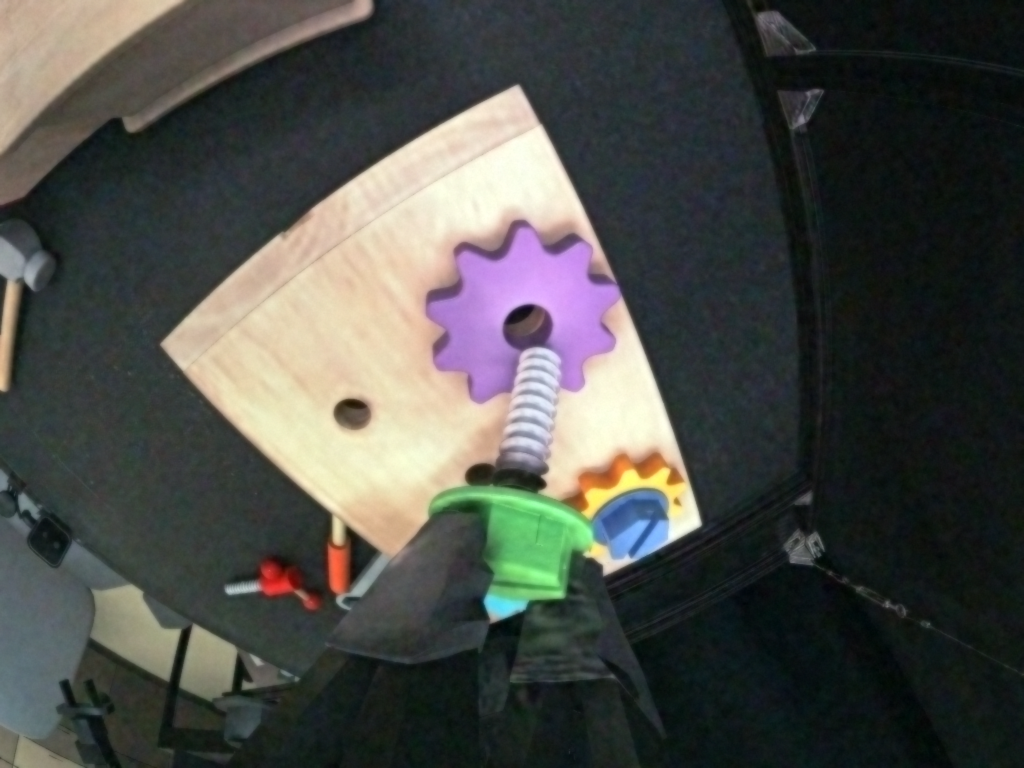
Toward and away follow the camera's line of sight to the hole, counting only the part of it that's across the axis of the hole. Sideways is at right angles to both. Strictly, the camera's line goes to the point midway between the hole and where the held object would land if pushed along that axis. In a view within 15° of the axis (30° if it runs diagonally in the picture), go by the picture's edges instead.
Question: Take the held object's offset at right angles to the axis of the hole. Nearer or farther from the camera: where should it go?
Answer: nearer
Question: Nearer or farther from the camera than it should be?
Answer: farther
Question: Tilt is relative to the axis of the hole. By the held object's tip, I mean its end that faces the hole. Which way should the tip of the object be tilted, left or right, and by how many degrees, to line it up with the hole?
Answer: Left, 24.7 degrees
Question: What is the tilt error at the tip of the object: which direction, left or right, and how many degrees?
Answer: Right, 24.7°
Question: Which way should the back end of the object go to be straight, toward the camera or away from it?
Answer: Toward the camera, by 7.0°.
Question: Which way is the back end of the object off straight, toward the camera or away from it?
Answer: Away from the camera, by 7.0°.
